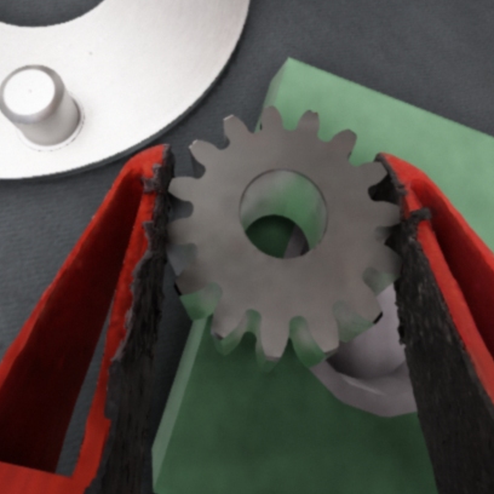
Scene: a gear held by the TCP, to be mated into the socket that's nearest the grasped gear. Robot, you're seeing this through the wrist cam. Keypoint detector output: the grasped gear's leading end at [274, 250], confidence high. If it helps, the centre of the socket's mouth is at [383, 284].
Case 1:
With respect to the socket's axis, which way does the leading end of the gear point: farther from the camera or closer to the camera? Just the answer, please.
Farther
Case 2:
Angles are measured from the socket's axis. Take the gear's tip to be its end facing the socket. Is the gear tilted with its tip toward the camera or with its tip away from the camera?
It's tilted 12° with its tip away from the camera.
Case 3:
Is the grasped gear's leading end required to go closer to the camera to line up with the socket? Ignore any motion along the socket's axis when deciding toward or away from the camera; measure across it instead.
No
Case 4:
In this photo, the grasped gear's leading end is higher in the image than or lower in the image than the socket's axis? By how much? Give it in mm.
4.3 mm higher
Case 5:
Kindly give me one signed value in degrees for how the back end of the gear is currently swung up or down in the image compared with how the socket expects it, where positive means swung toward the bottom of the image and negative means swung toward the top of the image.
-13°
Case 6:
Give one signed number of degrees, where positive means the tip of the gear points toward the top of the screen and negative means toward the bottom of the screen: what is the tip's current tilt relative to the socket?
-13
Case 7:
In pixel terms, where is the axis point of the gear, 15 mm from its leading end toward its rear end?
[279, 229]
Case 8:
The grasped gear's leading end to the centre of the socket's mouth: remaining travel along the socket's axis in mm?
11.9 mm
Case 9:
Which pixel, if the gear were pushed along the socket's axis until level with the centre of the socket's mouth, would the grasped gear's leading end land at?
[262, 250]
